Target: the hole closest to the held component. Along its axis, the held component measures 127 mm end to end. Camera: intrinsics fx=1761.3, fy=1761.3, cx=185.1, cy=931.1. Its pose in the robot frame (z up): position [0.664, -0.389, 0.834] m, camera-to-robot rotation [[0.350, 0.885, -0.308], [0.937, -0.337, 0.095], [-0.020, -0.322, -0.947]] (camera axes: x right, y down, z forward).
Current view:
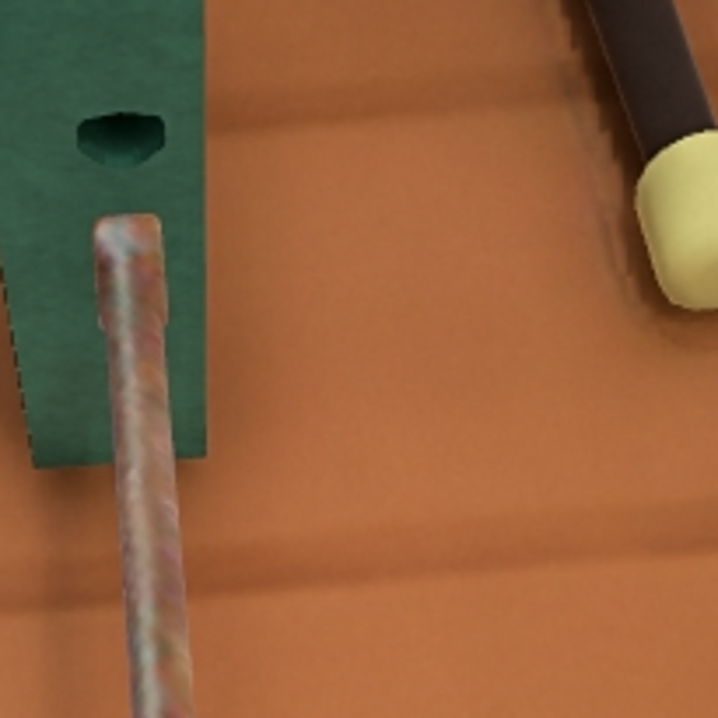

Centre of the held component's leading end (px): [126, 224]
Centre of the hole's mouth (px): [121, 141]
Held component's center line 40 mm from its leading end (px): [159, 662]
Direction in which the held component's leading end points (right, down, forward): [-0.07, -0.90, 0.42]
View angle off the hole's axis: 47°
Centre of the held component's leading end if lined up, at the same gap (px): [128, 240]
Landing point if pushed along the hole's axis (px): [119, 124]
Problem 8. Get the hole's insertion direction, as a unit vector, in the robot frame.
[-0.96, 0.28, 0.00]
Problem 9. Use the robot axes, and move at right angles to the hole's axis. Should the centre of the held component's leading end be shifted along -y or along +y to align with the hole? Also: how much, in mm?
+y, 0.1 mm
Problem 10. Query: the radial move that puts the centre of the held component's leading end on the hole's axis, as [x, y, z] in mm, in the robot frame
[0.0, 0.1, -1.8]
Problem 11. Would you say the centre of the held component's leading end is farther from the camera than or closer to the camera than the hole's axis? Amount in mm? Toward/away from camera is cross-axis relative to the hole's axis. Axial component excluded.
Closer, 1.8 mm
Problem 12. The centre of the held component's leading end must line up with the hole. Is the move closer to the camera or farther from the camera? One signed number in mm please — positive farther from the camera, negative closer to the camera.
1.8
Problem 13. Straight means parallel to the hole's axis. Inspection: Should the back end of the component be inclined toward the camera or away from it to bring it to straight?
The back end should be inclined 6° away from the camera.
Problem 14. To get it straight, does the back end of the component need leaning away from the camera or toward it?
Away from the camera
